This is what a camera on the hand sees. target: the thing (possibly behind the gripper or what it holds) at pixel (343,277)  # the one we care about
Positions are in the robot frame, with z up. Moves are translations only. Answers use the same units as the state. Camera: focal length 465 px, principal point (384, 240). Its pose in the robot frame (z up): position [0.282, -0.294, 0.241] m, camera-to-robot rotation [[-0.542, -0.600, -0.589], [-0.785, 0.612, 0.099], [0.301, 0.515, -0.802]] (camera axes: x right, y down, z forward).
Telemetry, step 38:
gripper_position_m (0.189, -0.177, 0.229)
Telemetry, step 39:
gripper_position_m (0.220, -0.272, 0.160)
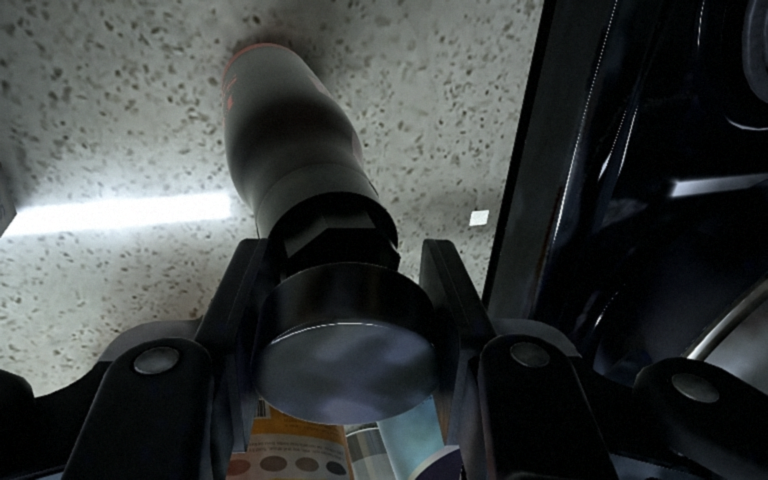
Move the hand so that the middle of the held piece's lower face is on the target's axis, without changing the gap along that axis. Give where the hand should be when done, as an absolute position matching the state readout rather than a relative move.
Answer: (0.216, -0.273, 0.160)
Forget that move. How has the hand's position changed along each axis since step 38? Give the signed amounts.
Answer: (0.031, -0.095, -0.069)
